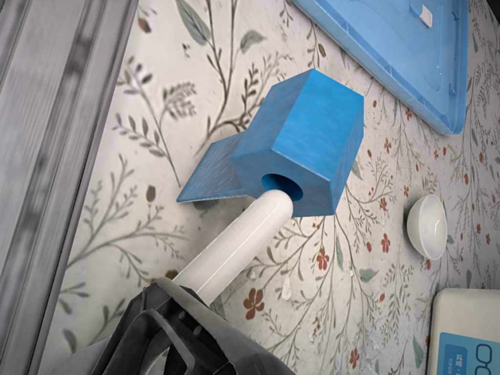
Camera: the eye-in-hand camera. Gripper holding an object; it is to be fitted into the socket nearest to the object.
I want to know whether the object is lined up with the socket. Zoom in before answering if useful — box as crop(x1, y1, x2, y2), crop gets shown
crop(130, 100, 380, 350)
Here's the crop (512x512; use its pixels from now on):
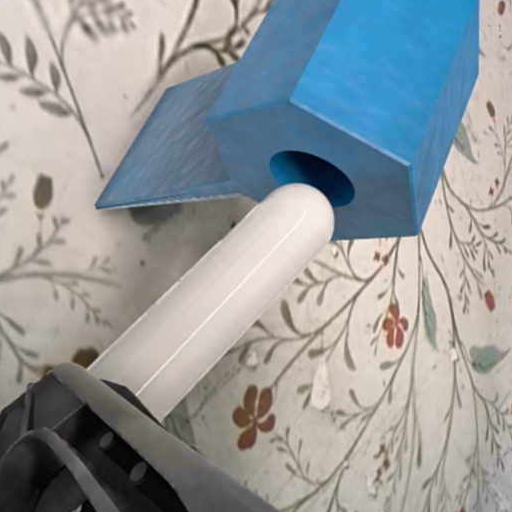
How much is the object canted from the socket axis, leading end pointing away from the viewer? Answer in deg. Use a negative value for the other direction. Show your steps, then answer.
If it were straight, the object would be seen about 61° from end-on
It's seen about 74° from end-on
Its tail end leans 74 - 61 = 13° away from the viewer, so its leading end points toward the viewer
Final answer: -13
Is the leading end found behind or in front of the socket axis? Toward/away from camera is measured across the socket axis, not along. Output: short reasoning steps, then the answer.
Leading end at [322, 195], socket at [311, 179]
Gap along the axis ≈ 6.4 mm
Pushed straight in, it lands at [335, 166]
Its miss has a component of 21.9 px toward the viewer
Scale that way ≈ 2.77 px/mm
Offset = 21.9 / 2.77 = 7.9 mm
Final answer: in front
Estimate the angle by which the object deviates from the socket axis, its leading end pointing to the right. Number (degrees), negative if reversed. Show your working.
Leading end at [322, 195]
30 mm back along its center line: [198, 319]
If it were straight, that would be at [252, 348]
The difference has a component of 61.8 px to the left
At about 6.24 px/mm, that's 61.8 / 6.24 = 9.9 mm
Its tail end leans asin(9.9 / 30) = 19° that way, so its leading end points to the right
Final answer: +19
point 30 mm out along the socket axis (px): [245, 319]
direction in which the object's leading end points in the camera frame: [0.70, -0.68, 0.22]
